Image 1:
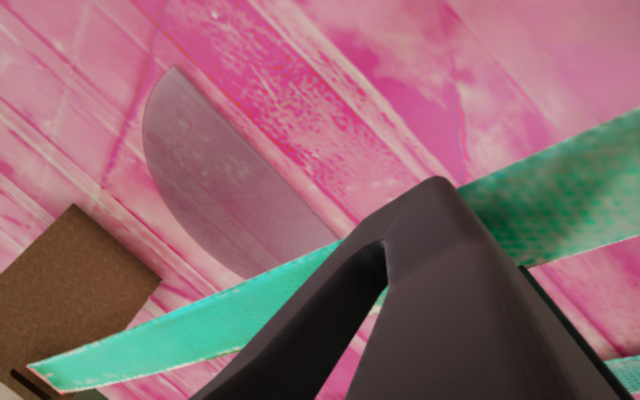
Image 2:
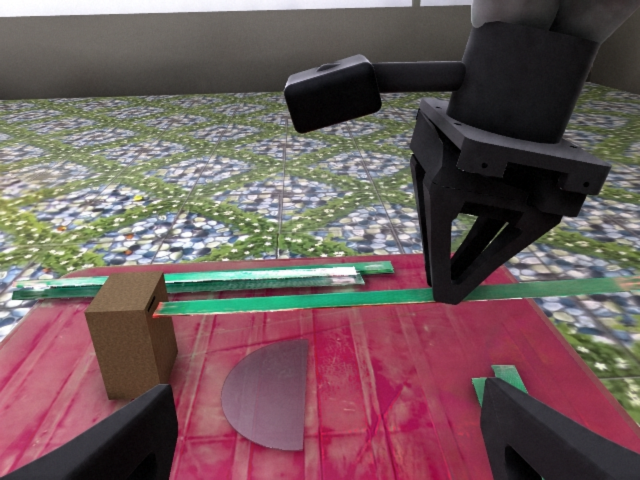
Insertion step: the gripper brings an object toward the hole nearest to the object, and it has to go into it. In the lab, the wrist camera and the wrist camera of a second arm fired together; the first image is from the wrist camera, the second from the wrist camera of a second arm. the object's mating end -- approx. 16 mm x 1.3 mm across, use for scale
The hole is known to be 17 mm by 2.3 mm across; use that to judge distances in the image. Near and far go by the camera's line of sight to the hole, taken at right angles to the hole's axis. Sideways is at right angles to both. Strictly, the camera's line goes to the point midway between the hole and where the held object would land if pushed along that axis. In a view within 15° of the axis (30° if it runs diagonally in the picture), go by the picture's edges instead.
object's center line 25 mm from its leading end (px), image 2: (196, 307)
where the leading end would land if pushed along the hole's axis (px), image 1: (42, 381)
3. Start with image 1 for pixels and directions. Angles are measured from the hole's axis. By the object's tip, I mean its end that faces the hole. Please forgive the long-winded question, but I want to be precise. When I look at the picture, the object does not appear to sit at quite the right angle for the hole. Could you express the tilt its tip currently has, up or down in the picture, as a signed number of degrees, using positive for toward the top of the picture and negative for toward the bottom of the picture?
+4°
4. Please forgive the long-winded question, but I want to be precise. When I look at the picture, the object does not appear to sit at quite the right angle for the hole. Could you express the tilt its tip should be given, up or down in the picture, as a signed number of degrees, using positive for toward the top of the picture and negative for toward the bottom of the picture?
-4°
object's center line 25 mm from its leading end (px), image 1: (71, 369)
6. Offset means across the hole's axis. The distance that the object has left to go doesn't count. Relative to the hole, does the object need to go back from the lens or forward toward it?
Forward toward the lens, 4 mm.
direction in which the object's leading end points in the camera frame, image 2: [-1.00, 0.06, 0.03]
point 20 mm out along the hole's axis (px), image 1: (50, 374)
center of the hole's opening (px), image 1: (31, 386)
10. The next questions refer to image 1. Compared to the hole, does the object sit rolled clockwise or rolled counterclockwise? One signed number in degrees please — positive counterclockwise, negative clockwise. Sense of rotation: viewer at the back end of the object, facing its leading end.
0
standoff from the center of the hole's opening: 3 mm
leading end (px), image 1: (44, 379)
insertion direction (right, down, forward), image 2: [-1.00, 0.04, -0.03]
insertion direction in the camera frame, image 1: [-0.61, 0.39, 0.69]
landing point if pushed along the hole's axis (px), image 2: (151, 309)
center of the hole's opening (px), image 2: (151, 303)
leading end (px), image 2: (156, 309)
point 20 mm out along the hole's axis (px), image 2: (184, 302)
